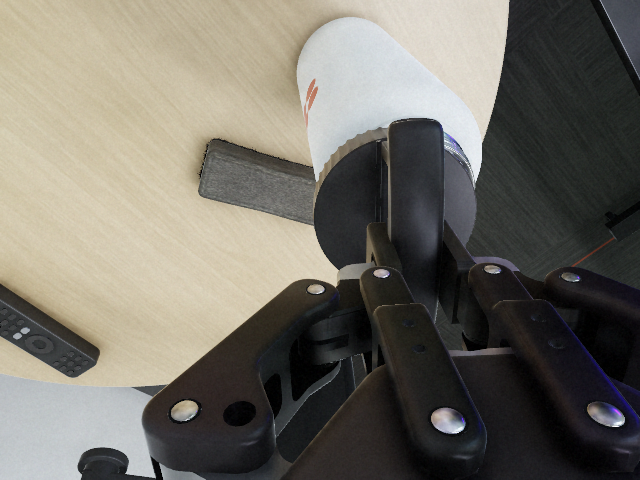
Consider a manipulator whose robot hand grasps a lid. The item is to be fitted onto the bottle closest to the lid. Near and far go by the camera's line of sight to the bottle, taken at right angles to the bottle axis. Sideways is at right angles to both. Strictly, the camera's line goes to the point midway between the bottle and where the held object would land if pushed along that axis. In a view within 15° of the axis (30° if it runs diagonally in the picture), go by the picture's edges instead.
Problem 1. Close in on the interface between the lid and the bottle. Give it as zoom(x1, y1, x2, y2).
zoom(280, 60, 560, 340)
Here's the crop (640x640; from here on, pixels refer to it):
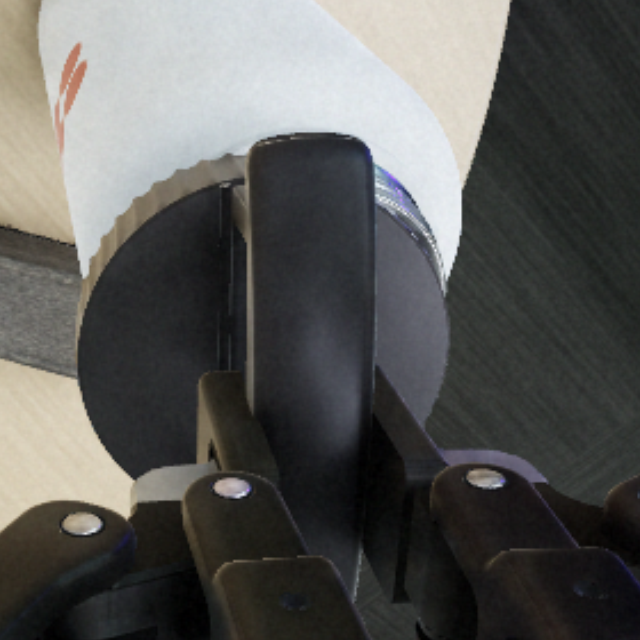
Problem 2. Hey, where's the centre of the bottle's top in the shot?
[312, 317]
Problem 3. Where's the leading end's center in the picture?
[246, 321]
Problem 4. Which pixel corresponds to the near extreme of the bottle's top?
[259, 204]
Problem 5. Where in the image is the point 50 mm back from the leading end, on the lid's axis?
[292, 431]
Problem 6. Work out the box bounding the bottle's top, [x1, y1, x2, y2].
[175, 188, 447, 428]
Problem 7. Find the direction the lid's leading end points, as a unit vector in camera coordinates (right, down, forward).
[-0.01, -0.42, 0.91]
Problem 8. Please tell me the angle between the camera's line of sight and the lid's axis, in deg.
22°
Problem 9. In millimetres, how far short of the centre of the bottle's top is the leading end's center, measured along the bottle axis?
6.8 mm
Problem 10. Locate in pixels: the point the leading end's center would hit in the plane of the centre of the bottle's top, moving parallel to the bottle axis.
[239, 305]
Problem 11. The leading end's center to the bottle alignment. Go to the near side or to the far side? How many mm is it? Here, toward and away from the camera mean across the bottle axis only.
far side, 10.5 mm
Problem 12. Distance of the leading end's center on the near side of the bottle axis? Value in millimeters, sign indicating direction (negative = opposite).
+10.5
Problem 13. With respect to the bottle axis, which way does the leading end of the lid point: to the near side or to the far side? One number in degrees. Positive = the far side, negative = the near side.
+10
